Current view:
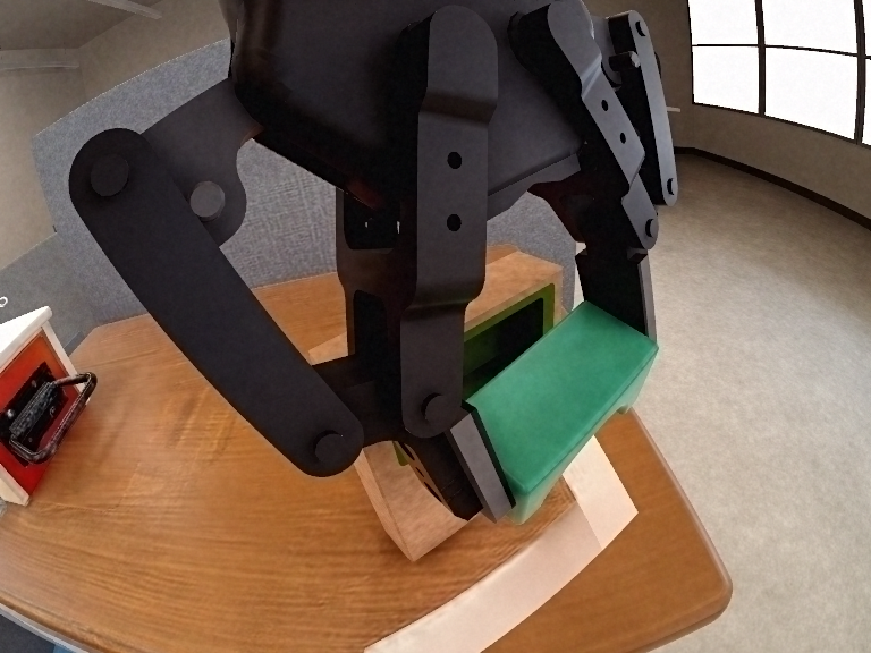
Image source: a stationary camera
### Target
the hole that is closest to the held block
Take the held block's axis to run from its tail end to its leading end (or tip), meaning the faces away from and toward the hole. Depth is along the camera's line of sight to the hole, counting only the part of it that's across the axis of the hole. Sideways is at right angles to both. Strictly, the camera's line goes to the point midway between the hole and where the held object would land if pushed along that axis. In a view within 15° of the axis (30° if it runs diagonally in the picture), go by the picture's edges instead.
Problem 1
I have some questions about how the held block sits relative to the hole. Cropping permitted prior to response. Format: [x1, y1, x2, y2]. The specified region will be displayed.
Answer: [360, 240, 660, 540]
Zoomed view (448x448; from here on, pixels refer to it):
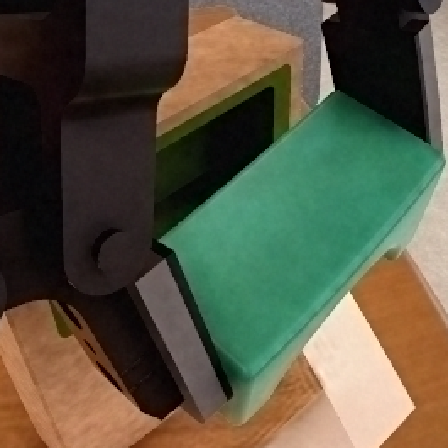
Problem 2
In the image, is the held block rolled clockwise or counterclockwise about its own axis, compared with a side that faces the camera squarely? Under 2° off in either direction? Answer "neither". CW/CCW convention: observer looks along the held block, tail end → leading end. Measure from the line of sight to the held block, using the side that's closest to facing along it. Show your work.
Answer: Across its leading end, its midline runs from (129, 304) to (326, 131)
Square to the camera, that would run from (150, 323) to (325, 93)
So it's rolled about 29° clockwise
So: Clockwise
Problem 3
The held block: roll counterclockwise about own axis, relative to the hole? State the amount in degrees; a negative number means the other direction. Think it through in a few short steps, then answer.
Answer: Across its leading end, its midline runs from (129, 304) to (326, 131)
Matched to the hole, that would run from (128, 292) to (323, 145)
So it's rolled about 9° counterclockwise
So: 9
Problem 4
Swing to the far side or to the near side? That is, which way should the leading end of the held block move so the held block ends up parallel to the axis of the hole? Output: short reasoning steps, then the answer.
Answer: Leading end at (240, 210)
20 mm back along its center line: (315, 268)
If it were straight, that would be at (317, 257)
The difference has a component of 5.8 px to the far side
At about 1.9 px/mm, that's 5.8 / 1.9 = 3.1 mm
Its tail end leans asin(3.1 / 20) = 9° that way, so its leading end points to the near side
So: Far side
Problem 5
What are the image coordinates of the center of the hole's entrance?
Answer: (183, 197)
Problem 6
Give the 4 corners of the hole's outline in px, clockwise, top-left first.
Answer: (55, 210), (274, 82), (271, 186), (82, 317)
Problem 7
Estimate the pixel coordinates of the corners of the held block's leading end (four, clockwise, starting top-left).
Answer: (120, 264), (335, 83), (318, 172), (137, 335)
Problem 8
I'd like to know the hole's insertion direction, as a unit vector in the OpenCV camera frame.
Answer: [-0.60, -0.37, 0.71]
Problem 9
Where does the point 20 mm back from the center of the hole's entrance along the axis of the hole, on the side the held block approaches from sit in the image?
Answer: (250, 240)
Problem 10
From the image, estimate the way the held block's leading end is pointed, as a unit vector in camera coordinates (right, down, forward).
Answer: [-0.64, -0.50, 0.59]
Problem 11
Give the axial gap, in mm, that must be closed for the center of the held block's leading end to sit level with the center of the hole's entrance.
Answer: 14.8 mm
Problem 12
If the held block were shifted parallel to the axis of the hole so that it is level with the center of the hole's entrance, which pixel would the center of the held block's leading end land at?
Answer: (190, 179)
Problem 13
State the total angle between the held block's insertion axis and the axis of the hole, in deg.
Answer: 10
